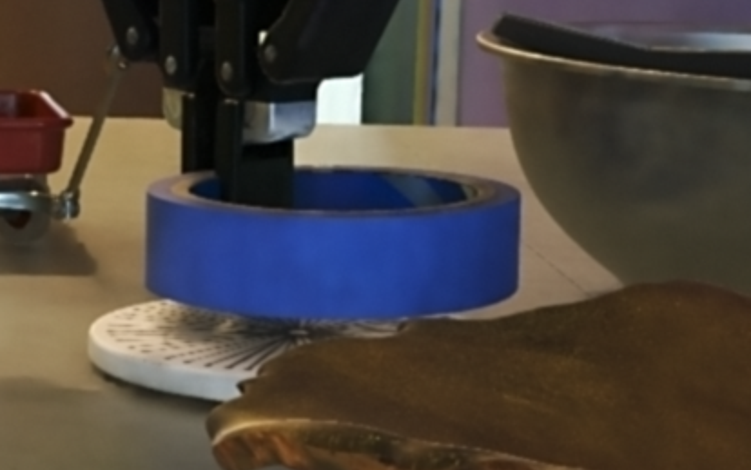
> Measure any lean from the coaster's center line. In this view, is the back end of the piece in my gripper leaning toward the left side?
Yes
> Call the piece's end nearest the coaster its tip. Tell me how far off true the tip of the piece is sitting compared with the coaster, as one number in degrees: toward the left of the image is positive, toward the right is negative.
-2°
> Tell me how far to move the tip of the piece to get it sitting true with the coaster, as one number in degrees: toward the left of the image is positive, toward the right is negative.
2°
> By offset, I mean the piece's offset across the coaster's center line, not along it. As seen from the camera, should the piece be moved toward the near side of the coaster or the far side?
near
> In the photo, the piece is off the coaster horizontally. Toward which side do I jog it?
The left side
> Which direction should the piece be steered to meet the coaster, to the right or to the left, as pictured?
It should be steered to the left.
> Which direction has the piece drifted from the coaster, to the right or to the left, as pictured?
It has drifted to the right.
